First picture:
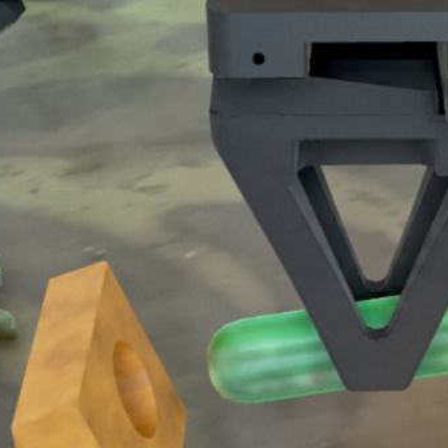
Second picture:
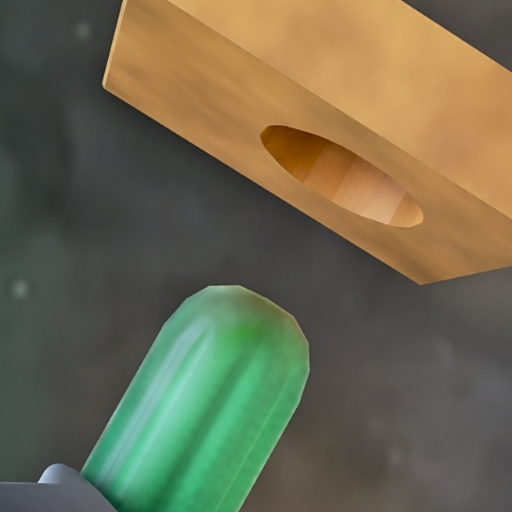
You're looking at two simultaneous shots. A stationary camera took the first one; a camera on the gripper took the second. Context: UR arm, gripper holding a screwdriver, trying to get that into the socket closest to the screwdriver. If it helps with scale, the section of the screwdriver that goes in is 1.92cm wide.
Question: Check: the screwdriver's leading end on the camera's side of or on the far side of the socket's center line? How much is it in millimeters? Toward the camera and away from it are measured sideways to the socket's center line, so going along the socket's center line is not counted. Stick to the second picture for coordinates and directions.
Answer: Far side, 0.1 mm
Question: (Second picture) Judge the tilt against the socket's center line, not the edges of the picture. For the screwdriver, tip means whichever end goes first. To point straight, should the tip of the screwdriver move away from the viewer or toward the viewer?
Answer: away
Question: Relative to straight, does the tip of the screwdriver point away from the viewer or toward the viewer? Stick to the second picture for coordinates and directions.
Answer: toward
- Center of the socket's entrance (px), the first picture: (135,389)
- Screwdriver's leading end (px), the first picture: (208,367)
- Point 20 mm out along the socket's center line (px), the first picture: (215,363)
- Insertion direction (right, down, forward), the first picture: [-0.94, 0.31, 0.13]
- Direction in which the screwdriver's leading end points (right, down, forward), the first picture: [-0.99, 0.15, -0.01]
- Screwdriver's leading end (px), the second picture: (267,298)
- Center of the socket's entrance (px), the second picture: (340,178)
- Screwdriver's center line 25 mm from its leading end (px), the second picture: (168,474)
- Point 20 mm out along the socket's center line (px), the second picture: (264,311)
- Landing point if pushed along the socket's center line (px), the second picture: (337,176)
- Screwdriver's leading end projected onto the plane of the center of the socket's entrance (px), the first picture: (135,390)
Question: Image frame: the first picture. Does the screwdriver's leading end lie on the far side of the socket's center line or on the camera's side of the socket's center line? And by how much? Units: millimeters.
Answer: Camera's side, 0.3 mm
